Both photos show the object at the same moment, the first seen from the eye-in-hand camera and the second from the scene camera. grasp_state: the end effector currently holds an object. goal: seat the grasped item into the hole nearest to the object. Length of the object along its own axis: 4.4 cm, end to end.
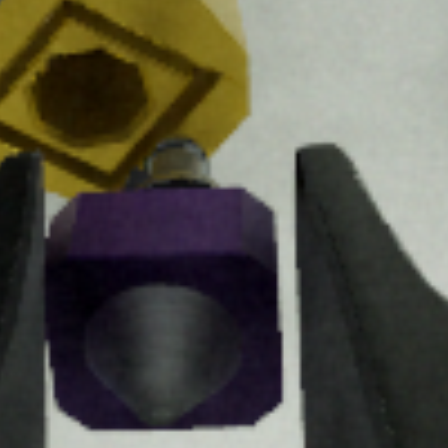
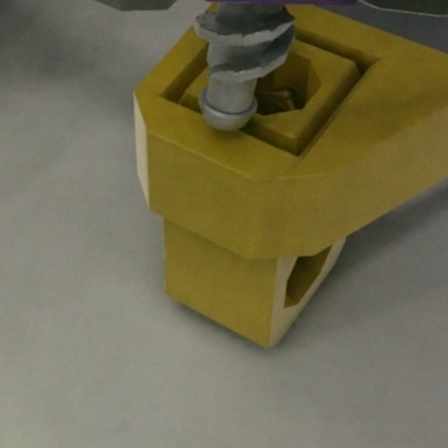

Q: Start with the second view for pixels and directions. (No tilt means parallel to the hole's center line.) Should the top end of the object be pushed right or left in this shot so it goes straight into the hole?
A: Left.
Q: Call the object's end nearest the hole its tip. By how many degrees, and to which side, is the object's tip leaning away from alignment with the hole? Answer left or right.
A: 8 degrees, left
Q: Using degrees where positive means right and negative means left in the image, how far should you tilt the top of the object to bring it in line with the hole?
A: -8°
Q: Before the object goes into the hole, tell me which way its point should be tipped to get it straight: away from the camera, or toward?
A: Away
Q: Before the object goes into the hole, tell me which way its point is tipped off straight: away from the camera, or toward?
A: Toward
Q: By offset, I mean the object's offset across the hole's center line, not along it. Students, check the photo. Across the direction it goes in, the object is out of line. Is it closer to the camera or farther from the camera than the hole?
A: Closer
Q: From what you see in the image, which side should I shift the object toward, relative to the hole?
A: The right
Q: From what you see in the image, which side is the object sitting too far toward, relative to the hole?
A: The left
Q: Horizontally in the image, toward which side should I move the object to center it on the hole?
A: The right.
